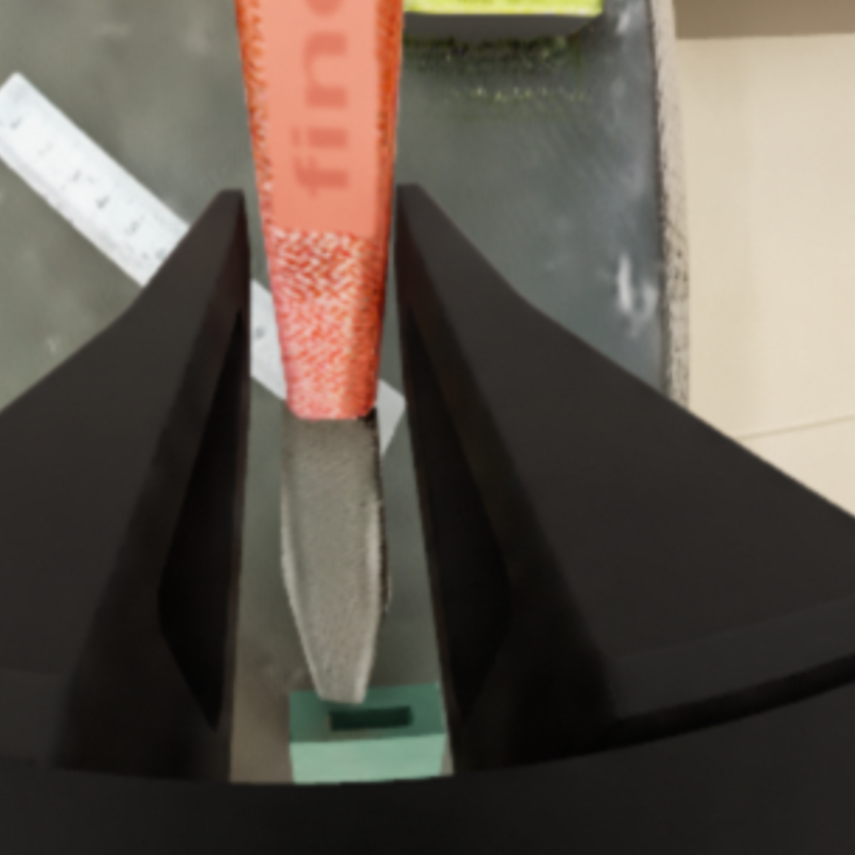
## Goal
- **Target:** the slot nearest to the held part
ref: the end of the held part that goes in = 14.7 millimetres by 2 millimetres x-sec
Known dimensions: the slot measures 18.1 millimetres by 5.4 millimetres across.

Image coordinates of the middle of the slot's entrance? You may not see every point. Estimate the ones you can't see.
(370, 719)
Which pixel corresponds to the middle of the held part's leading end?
(340, 699)
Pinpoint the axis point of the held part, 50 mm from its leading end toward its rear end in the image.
(337, 581)
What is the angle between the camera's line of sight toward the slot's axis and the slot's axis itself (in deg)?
28°
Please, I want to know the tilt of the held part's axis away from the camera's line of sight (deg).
26°
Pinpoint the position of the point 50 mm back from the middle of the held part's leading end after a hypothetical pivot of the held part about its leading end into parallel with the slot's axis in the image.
(337, 567)
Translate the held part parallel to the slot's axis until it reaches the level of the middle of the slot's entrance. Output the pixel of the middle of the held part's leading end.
(340, 708)
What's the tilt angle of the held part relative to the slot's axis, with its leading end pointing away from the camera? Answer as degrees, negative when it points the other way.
4
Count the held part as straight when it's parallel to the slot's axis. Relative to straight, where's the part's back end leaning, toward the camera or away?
It's leaning toward the camera.
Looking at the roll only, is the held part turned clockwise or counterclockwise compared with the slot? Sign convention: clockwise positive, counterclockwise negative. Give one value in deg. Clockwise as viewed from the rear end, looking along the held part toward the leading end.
13
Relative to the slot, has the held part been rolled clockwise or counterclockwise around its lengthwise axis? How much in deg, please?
Clockwise, 13°
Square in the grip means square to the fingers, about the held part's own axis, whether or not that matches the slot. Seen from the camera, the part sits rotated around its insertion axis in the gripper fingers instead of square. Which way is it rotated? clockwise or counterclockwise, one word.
clockwise
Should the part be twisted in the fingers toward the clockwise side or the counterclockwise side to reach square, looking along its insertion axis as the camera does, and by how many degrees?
the counterclockwise side, 12 degrees
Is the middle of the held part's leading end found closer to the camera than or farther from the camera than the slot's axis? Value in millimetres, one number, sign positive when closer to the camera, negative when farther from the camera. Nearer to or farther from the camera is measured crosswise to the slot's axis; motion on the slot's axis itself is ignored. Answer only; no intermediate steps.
-3.1
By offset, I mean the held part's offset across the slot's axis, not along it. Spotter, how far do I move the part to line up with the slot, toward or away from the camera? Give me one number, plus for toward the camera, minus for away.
+3.1 mm
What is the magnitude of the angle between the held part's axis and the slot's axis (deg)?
4°
